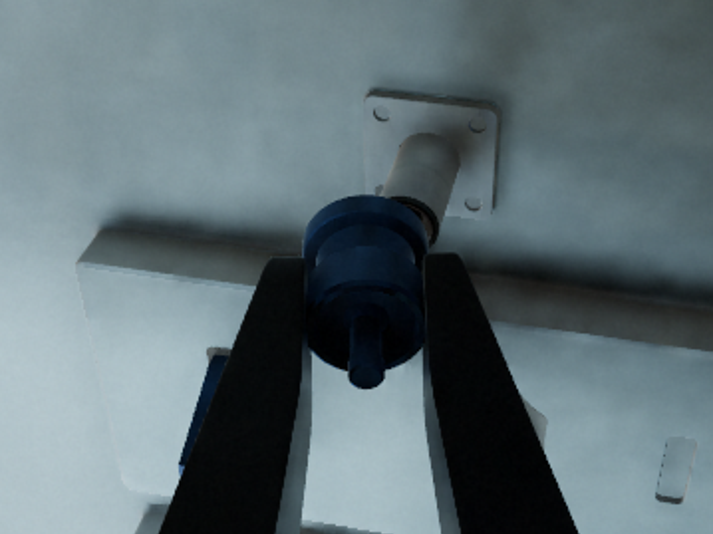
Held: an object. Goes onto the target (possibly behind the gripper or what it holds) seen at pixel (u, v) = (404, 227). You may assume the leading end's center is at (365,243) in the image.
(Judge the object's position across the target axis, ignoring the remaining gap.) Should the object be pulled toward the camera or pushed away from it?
pulled
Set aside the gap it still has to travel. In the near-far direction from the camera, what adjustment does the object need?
Move it nearer the camera.
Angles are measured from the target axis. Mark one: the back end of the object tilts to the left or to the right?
right
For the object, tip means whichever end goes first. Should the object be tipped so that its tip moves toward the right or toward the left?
Its tip should move toward the right.
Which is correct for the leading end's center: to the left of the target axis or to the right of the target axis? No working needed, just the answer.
left
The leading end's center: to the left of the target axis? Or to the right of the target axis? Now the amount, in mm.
left, 3.7 mm
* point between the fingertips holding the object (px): (353,270)
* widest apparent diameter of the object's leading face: 125 px
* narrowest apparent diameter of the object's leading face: 98 px
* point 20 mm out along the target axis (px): (364,338)
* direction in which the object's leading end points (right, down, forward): [-0.07, -0.58, 0.81]
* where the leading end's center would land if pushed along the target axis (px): (372,224)
